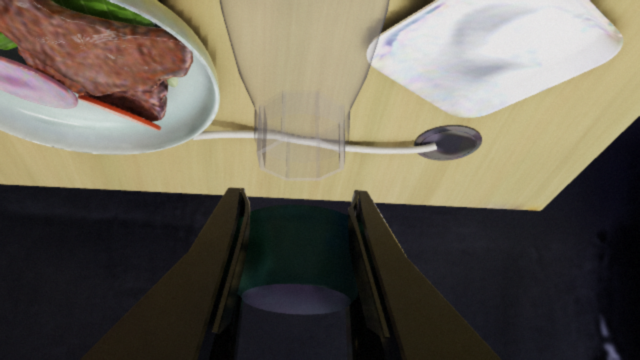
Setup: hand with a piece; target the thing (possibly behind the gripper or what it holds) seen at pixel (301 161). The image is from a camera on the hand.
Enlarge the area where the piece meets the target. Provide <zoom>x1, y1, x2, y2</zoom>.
<zoom>160, 80, 440, 360</zoom>
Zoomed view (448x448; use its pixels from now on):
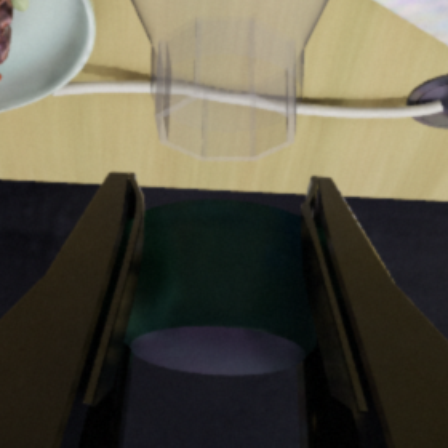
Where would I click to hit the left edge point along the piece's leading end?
(125, 235)
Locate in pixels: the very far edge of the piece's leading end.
(223, 274)
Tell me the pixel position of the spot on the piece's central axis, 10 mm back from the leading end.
(220, 298)
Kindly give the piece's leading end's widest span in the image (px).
197
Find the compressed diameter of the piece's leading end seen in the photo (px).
74
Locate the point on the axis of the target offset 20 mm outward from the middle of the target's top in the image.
(224, 240)
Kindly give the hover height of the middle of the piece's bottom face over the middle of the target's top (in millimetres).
18.8
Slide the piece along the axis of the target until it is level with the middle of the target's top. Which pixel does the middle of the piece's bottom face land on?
(226, 138)
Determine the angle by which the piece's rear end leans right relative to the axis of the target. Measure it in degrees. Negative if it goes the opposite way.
-2
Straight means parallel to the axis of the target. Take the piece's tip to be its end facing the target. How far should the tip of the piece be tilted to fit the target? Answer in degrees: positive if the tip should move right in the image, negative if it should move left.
-2°
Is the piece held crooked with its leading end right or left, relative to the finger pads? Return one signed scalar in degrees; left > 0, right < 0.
-1
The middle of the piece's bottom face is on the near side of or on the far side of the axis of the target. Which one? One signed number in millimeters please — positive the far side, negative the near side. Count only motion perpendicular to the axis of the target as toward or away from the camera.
3.0
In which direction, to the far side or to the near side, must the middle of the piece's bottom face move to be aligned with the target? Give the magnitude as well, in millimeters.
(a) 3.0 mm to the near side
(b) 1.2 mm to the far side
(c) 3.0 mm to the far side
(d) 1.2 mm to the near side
a
